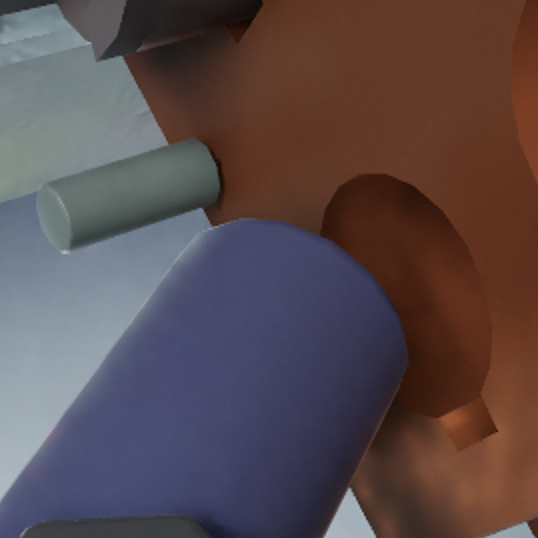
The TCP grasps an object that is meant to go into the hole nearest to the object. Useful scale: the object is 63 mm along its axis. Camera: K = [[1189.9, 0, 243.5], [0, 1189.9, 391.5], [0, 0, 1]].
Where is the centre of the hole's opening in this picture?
[408, 313]
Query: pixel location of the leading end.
[287, 318]
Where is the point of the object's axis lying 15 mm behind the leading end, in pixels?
[229, 413]
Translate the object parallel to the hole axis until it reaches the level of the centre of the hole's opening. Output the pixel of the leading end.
[377, 281]
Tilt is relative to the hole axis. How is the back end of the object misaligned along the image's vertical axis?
Tilted down
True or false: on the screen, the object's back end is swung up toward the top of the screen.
False
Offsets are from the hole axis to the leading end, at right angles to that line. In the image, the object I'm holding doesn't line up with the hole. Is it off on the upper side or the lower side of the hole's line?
upper
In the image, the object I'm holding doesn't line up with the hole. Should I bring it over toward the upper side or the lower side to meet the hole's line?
lower
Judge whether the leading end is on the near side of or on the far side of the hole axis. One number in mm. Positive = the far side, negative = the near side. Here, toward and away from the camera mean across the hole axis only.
+3.0
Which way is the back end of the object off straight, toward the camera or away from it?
Toward the camera, by 14°.
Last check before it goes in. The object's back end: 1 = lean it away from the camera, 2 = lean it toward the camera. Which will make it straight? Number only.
1
